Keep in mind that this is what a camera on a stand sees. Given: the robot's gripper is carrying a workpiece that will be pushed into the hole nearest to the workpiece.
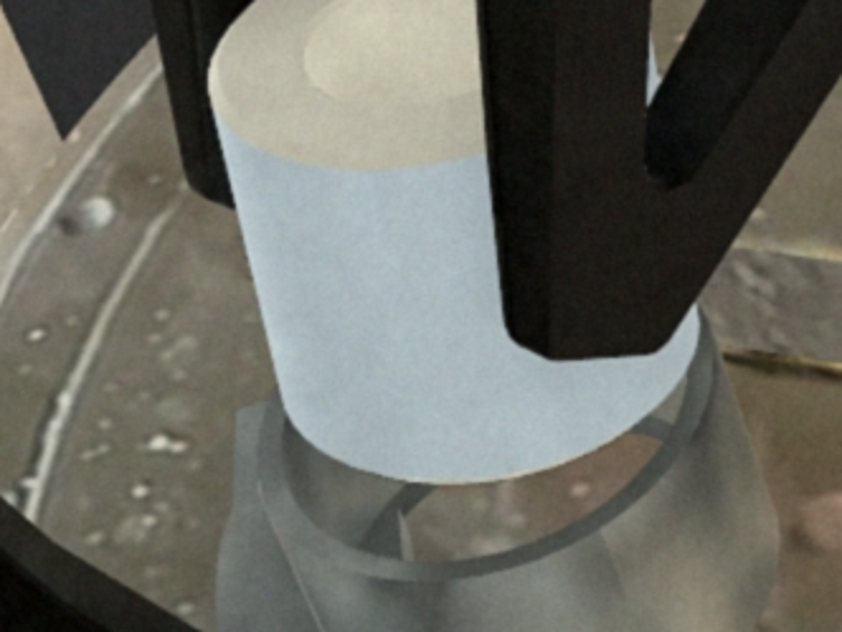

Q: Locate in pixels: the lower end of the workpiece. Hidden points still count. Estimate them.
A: (491, 365)

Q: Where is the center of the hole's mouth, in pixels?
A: (482, 403)

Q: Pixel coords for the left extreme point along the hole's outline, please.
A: (284, 481)

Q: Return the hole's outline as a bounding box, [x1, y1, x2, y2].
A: [280, 254, 688, 562]

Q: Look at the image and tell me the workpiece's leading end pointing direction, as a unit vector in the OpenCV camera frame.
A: [0.17, 0.80, 0.57]

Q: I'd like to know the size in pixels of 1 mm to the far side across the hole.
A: 8.1

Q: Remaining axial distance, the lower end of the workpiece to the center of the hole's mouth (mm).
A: 4.8 mm

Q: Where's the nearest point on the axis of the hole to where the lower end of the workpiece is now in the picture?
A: (466, 363)

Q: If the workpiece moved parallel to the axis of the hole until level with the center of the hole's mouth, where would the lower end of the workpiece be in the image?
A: (507, 406)

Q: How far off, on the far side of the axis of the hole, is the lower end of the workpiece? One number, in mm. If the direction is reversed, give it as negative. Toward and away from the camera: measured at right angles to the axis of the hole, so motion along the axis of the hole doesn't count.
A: -1.4

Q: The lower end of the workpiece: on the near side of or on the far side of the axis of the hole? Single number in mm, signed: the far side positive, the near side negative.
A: -1.4

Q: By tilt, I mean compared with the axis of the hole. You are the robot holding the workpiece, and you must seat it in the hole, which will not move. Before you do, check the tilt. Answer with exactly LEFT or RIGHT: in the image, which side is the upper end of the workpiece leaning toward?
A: RIGHT

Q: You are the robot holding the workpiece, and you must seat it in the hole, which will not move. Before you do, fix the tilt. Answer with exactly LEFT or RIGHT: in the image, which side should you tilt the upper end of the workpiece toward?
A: LEFT

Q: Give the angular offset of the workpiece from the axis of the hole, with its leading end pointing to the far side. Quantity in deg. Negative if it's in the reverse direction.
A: -6

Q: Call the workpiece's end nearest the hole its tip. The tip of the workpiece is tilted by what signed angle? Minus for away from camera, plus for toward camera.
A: +6°
